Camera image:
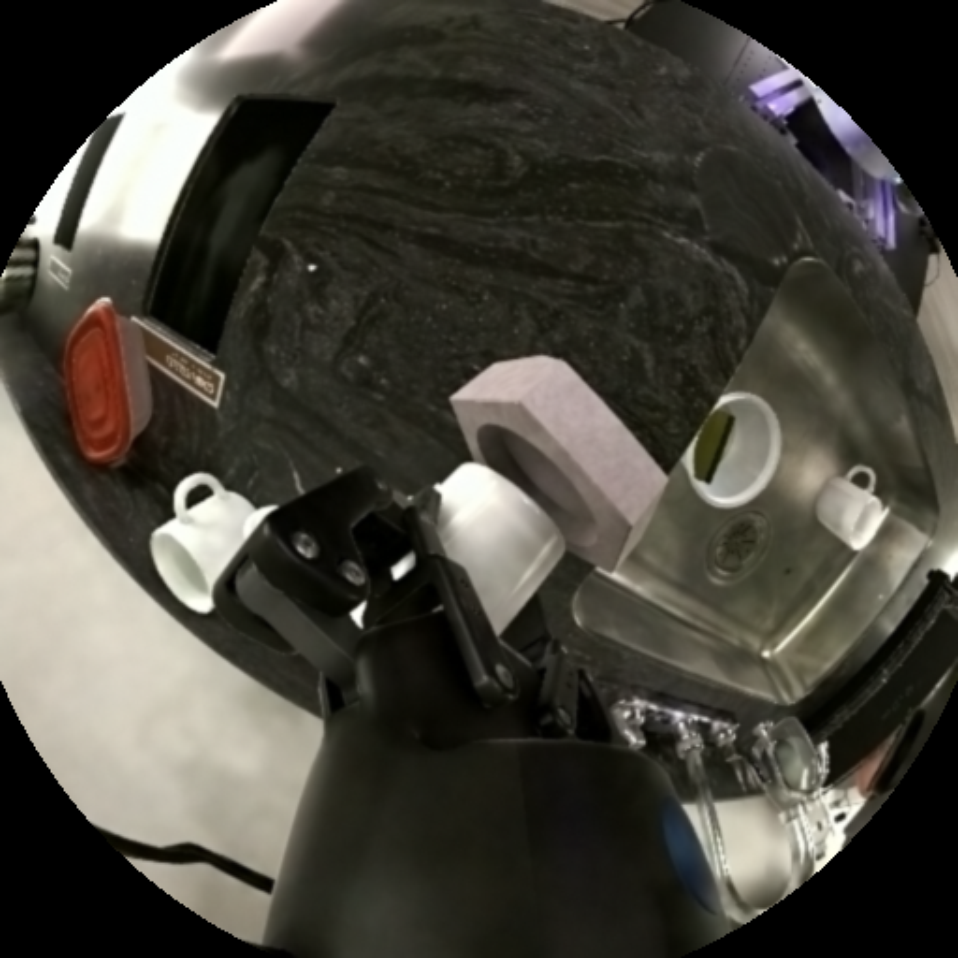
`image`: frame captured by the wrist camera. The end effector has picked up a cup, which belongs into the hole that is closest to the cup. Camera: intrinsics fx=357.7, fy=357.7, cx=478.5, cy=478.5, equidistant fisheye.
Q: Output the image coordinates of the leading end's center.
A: [513, 508]

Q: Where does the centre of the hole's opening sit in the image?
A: [533, 488]

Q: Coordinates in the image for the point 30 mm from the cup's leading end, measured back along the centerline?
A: [473, 554]

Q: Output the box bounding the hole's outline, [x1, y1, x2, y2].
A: [476, 424, 596, 546]

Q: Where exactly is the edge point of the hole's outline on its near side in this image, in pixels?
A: [556, 465]

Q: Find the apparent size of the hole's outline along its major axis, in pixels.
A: 163 px

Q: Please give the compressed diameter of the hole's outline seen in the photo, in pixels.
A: 54 px

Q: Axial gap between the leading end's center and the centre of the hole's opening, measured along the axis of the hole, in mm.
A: 5.6 mm

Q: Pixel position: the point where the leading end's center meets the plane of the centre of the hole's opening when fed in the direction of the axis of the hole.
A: [521, 500]

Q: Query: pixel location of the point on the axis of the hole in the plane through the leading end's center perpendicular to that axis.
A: [524, 497]

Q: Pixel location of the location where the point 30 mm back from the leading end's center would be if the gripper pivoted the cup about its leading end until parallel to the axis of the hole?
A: [469, 550]

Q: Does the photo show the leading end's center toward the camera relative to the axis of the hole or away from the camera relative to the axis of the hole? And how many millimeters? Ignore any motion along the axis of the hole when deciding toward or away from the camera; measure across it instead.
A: Hard to tell from this view: probably between 20.0 mm away and 31.0 mm away. A closer look or another angle would help.

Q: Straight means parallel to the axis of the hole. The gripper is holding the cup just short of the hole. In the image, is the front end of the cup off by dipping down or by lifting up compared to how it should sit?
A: up

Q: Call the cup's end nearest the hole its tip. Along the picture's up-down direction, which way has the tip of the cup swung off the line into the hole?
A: Upward

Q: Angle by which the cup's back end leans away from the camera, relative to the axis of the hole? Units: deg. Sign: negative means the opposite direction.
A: -1
